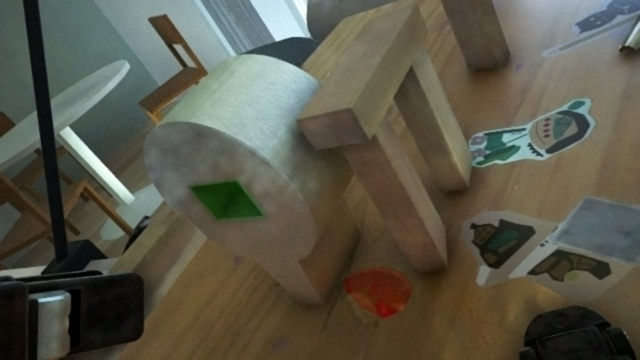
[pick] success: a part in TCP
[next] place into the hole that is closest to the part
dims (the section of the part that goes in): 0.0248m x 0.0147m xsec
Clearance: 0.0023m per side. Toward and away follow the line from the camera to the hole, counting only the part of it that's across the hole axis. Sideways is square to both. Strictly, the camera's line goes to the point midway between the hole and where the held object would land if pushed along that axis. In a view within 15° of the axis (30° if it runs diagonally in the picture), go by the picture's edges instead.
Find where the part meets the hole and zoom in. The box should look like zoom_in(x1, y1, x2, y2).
zoom_in(40, 30, 370, 360)
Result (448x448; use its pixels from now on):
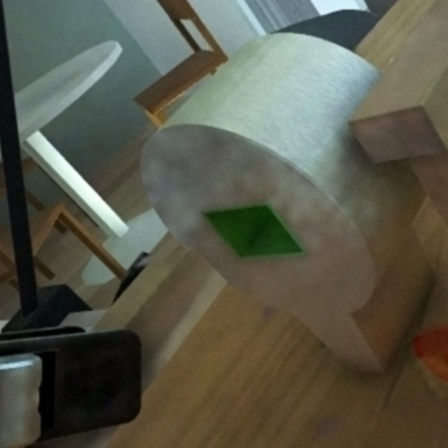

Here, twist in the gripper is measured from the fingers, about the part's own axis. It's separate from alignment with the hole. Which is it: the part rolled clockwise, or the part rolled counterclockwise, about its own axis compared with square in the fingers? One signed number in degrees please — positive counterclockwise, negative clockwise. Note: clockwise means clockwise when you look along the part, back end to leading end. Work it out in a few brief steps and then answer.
Across its leading end, its midline runs from (171, 252) to (206, 286)
Square in the fingers, that would run from (173, 252) to (204, 287)
So it's rolled about 8° counterclockwise
=> +8

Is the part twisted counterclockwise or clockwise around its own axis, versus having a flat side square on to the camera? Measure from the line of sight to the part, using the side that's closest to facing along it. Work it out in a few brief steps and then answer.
Across its leading end, its midline runs from (171, 252) to (206, 286)
Square to the camera, that would run from (168, 254) to (209, 285)
So it's rolled about 17° clockwise
=> Clockwise

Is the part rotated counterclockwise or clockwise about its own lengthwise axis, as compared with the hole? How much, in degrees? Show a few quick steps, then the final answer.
Across its leading end, its midline runs from (171, 252) to (206, 286)
Matched to the hole, that would run from (173, 252) to (204, 287)
So it's rolled about 8° counterclockwise
=> Counterclockwise, 8°

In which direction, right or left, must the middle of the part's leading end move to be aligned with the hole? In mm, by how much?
Right, 8.0 mm
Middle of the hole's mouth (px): (252, 232)
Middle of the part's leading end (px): (189, 270)
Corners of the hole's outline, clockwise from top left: (204, 213), (266, 205), (303, 252), (240, 256)
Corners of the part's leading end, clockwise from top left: (151, 259), (192, 246), (229, 281), (186, 291)
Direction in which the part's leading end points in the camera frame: [0.42, -0.68, 0.60]
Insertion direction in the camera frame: [0.42, -0.68, 0.60]
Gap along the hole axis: 20.2 mm
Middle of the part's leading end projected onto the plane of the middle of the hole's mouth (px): (228, 221)
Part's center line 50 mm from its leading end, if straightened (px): (68, 421)
